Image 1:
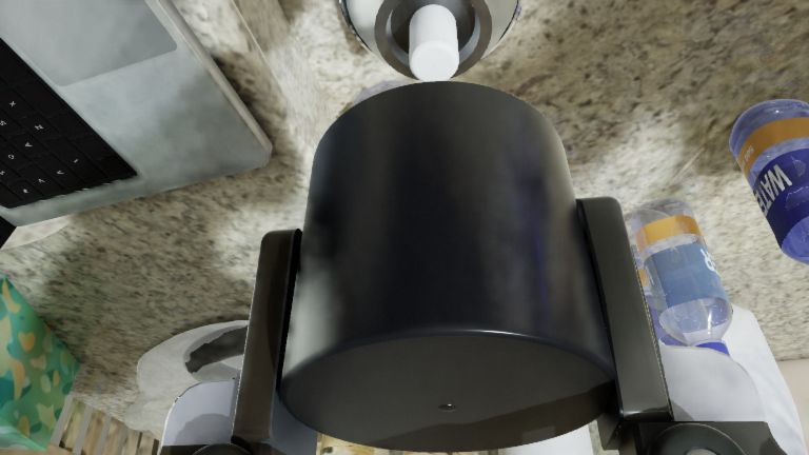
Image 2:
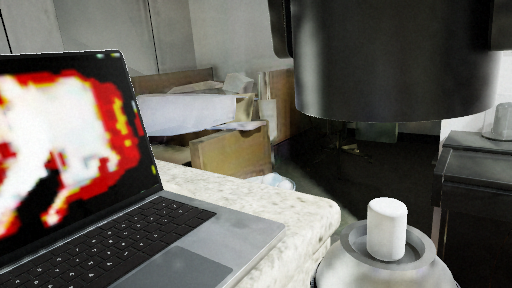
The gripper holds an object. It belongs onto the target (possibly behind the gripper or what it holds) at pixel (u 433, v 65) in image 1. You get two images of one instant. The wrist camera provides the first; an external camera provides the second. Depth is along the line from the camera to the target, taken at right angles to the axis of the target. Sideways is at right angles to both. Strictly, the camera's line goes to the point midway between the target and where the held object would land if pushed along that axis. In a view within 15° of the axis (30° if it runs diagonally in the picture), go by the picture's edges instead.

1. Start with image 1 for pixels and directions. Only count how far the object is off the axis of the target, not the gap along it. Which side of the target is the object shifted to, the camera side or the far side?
The far side, 3.8 mm.
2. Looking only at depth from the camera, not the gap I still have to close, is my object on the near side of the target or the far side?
It's on the far side.
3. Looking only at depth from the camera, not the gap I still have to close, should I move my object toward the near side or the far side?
Toward the near side.
